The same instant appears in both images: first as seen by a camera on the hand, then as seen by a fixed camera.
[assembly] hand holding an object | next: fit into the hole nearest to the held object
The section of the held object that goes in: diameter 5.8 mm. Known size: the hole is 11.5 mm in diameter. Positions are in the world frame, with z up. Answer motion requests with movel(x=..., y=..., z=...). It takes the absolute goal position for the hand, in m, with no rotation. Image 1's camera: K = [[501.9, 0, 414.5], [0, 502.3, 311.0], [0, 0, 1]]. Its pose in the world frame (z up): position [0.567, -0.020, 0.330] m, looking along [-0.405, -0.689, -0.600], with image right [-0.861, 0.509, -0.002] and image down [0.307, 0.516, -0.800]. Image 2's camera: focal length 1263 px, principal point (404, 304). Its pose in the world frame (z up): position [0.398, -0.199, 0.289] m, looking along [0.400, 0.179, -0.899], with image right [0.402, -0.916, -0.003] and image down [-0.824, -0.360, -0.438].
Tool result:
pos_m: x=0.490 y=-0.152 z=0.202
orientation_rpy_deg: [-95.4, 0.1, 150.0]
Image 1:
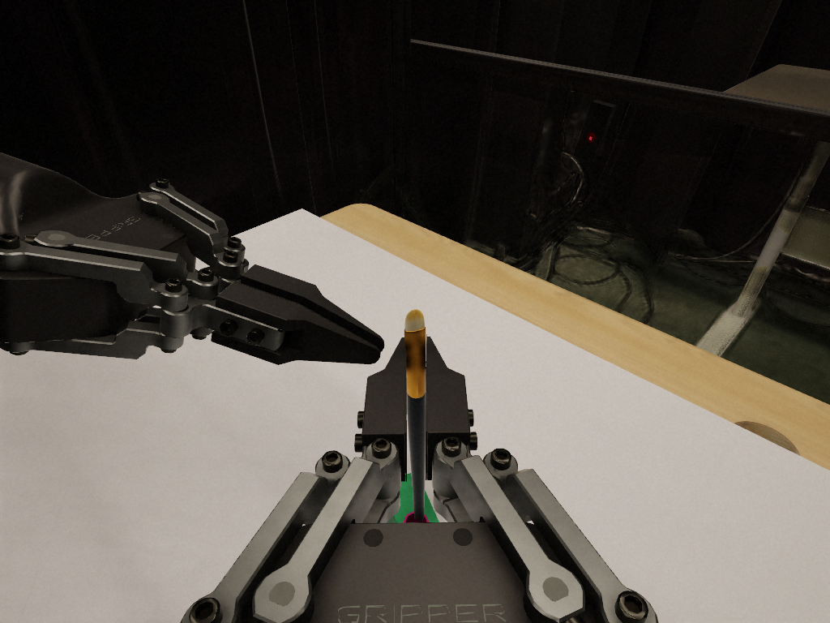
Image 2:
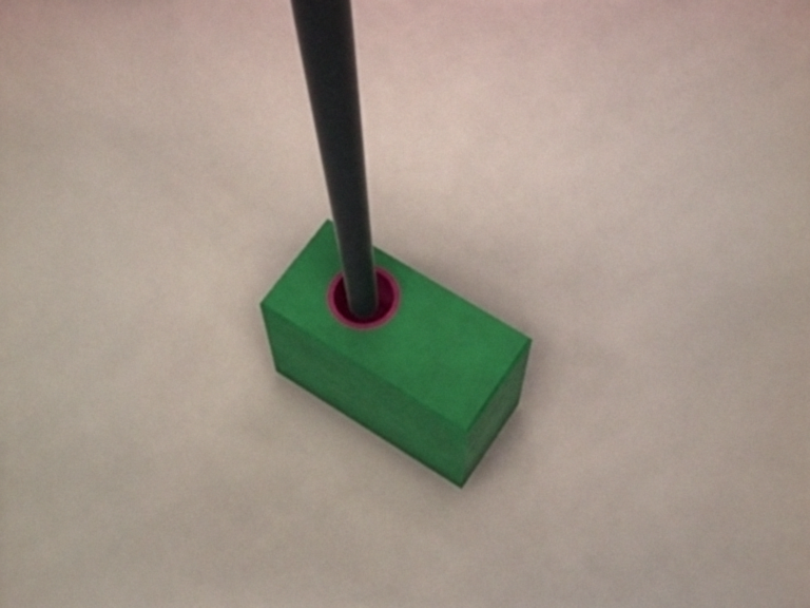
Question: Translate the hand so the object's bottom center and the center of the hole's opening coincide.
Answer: movel(x=0.493, y=-0.151, z=0.201)

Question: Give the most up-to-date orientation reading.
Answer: [-95.4, 0.1, 150.0]

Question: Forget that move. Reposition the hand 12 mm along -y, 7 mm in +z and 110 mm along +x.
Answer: movel(x=0.600, y=-0.164, z=0.209)
